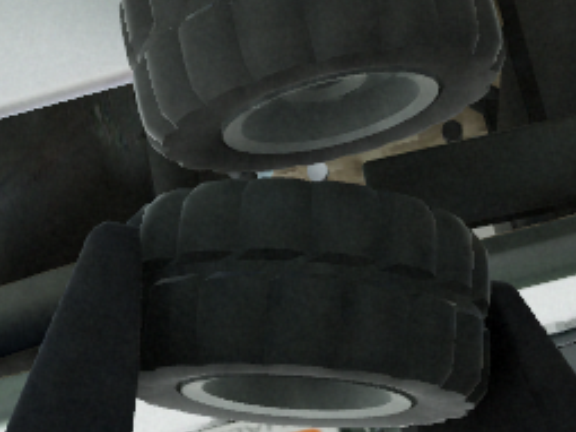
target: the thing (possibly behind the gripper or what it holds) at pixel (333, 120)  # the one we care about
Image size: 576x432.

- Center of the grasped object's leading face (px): (308, 237)
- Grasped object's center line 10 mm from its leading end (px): (300, 354)
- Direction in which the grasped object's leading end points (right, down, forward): [0.05, -0.95, 0.31]
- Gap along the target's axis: 8.5 mm
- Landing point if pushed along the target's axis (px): (285, 141)
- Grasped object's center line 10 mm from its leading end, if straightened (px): (336, 353)
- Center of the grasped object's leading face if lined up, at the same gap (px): (357, 218)

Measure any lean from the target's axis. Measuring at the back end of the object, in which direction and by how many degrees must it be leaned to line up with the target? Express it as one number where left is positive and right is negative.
-16°

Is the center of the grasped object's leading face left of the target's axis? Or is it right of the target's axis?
Left

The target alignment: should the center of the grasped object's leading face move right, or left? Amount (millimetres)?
4.3 mm right

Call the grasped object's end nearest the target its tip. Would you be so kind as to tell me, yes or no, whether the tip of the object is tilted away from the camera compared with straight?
Yes

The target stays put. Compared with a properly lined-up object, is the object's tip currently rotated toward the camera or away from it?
The tip is rotated 9° away from the camera.

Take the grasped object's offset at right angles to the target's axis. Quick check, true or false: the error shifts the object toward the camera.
False
